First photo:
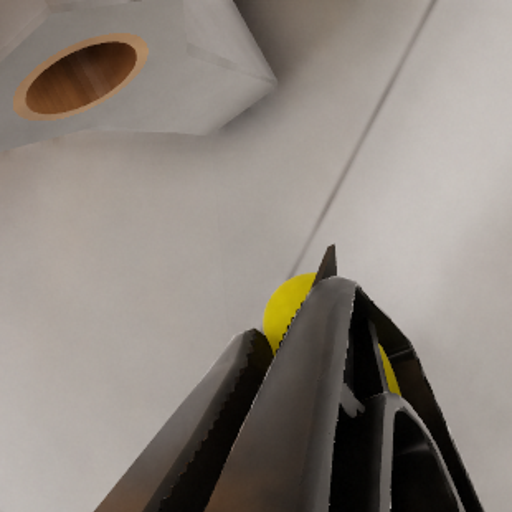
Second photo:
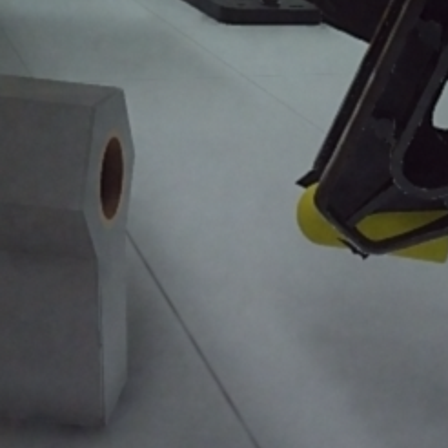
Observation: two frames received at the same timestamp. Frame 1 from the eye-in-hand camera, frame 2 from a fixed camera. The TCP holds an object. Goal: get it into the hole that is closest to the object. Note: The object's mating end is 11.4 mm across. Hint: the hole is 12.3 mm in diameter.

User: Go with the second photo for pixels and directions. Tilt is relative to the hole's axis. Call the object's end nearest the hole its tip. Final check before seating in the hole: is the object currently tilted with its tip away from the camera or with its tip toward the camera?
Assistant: It is tilted with its tip 6° away from the camera.
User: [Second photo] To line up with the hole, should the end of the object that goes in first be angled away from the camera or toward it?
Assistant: toward
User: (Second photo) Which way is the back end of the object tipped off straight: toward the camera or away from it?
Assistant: The back end is tipped toward the camera.
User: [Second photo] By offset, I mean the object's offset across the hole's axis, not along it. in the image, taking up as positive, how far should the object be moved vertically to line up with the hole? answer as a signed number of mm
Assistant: +1.9 mm
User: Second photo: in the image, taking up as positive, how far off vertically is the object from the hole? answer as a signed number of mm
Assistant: -1.9 mm
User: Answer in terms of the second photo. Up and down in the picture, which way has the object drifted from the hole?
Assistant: Down
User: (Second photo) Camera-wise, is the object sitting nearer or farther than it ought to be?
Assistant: farther
